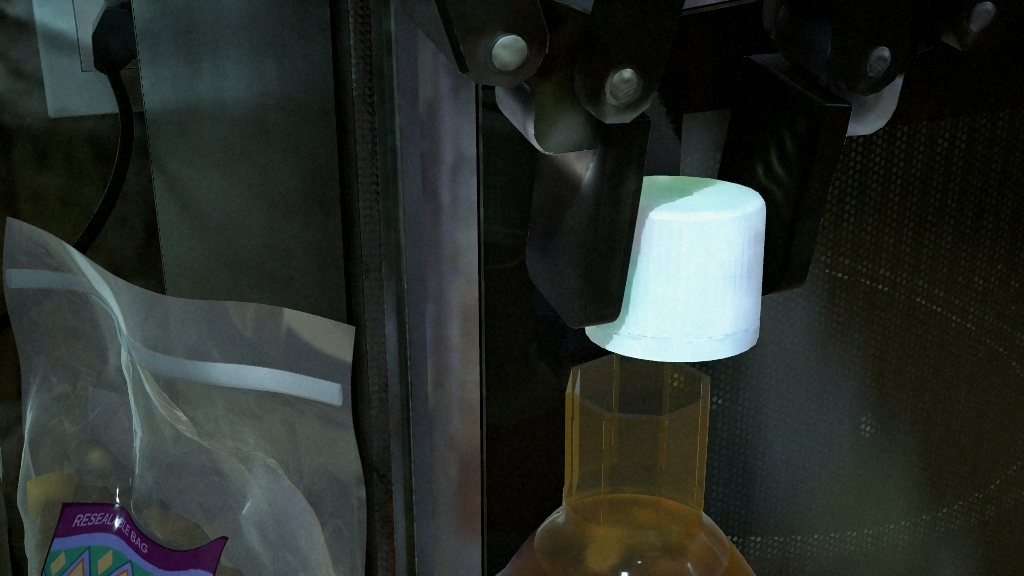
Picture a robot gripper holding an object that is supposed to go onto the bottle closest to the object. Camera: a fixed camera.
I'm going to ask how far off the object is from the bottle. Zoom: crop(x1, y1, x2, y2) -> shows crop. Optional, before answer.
crop(540, 130, 870, 460)
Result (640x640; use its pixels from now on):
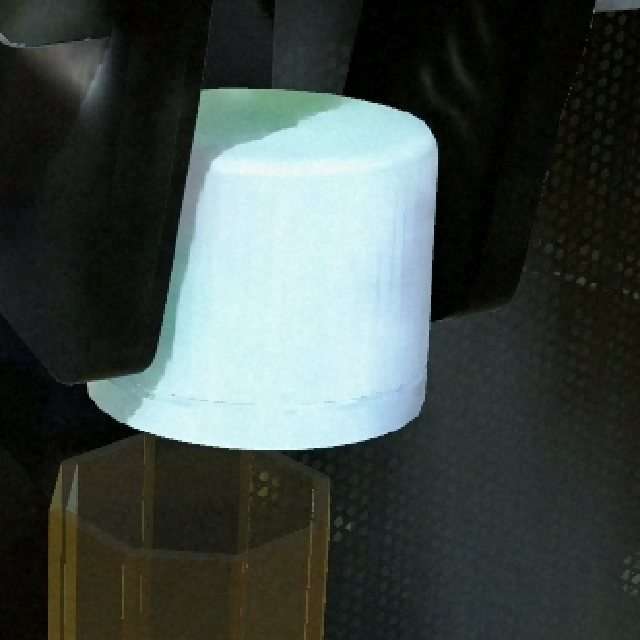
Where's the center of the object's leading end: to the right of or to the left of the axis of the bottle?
right
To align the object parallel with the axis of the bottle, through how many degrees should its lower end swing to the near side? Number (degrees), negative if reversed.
-5
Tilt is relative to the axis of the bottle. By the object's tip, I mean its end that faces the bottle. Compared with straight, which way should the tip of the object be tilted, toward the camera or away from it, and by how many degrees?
Away from the camera, 5°
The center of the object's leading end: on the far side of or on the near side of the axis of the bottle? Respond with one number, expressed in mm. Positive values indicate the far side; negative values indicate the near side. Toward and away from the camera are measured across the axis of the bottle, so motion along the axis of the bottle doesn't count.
6.7
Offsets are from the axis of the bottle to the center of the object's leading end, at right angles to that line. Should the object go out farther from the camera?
No
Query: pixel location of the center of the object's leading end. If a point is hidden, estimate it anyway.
[254, 391]
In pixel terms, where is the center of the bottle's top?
[190, 493]
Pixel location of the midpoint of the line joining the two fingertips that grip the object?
[234, 306]
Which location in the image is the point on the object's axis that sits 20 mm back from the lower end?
[262, 173]
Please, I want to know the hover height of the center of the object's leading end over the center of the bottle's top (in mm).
7.1 mm
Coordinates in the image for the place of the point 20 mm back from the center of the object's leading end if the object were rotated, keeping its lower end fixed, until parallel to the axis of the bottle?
[263, 179]
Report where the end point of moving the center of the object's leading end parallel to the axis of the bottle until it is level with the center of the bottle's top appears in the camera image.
[250, 462]
